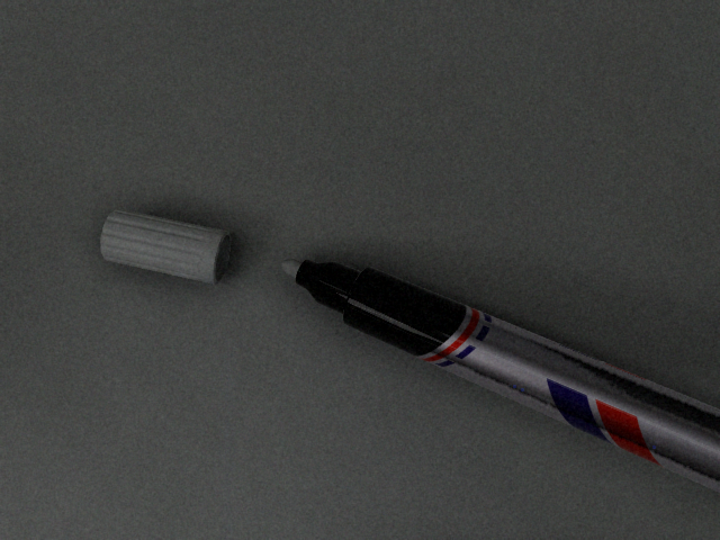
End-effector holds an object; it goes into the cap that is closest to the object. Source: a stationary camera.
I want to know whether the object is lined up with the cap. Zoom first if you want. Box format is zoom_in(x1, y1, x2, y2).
zoom_in(150, 120, 420, 390)
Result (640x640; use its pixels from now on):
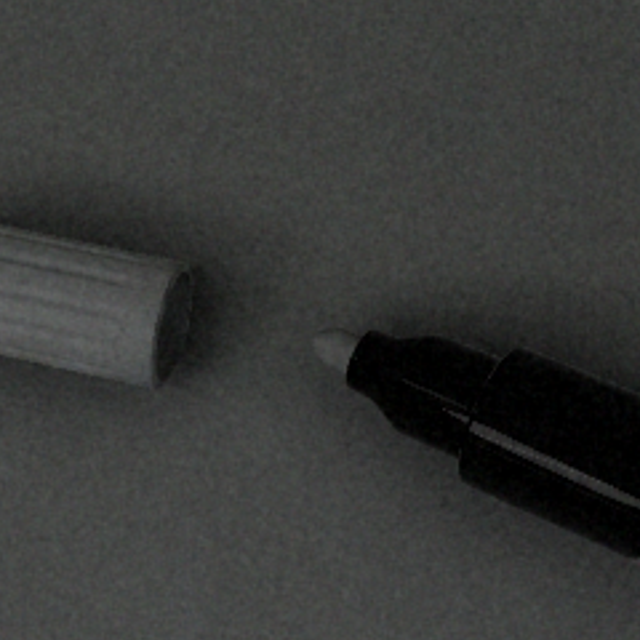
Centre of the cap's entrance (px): (173, 326)
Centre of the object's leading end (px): (313, 338)
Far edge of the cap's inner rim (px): (186, 328)
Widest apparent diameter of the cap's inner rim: 113 px
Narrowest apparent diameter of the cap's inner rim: 26 px
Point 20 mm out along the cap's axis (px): (363, 366)
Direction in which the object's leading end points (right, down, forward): [-0.89, -0.37, 0.27]
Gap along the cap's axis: 14.1 mm
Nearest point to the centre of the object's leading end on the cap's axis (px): (307, 355)
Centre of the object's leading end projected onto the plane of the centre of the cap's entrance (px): (181, 310)
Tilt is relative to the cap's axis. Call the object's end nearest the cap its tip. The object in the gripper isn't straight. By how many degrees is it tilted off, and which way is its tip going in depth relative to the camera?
16°, tip away from the camera
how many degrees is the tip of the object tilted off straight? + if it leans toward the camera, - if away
-16°
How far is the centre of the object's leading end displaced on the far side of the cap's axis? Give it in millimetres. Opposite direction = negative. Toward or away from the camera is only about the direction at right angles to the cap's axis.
1.6
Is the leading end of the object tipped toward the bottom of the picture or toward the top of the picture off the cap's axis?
Up
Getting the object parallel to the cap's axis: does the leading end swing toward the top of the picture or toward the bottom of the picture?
Down
